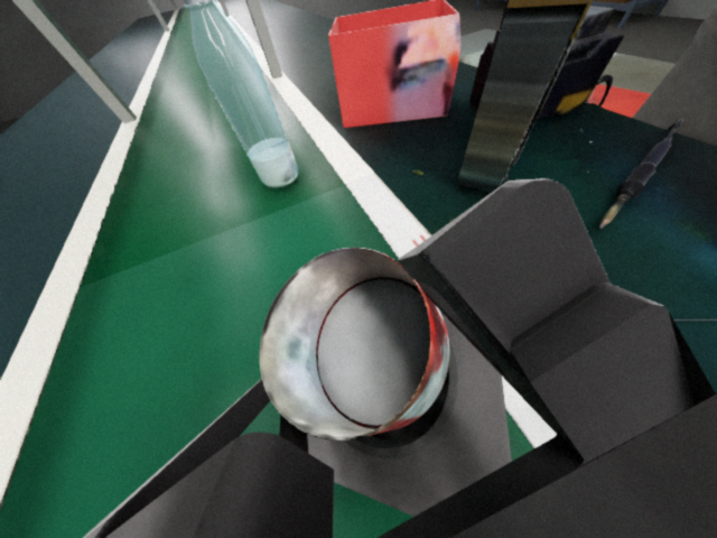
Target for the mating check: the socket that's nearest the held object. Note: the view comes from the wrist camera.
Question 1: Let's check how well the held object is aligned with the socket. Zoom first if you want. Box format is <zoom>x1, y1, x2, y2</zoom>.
<zoom>250, 210, 560, 520</zoom>
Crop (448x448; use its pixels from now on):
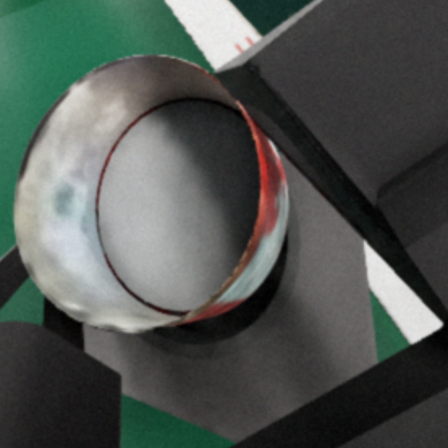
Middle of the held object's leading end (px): (178, 191)
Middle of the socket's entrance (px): (182, 221)
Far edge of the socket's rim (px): (106, 195)
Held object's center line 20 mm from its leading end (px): (151, 181)
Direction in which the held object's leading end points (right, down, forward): [0.52, 0.43, 0.74]
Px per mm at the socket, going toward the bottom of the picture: 2.5
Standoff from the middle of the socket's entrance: 16.2 mm
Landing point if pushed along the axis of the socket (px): (191, 197)
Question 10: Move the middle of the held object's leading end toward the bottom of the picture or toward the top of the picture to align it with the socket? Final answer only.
Down
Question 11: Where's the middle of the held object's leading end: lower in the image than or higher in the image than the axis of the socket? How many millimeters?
10.9 mm higher
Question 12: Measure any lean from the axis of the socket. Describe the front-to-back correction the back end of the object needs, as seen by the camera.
Leaning toward the camera
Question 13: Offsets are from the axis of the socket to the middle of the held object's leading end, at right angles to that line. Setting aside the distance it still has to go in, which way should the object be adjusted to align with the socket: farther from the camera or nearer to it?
Farther
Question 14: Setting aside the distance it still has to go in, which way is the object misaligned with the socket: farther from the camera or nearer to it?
Nearer
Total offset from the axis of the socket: 10.9 mm
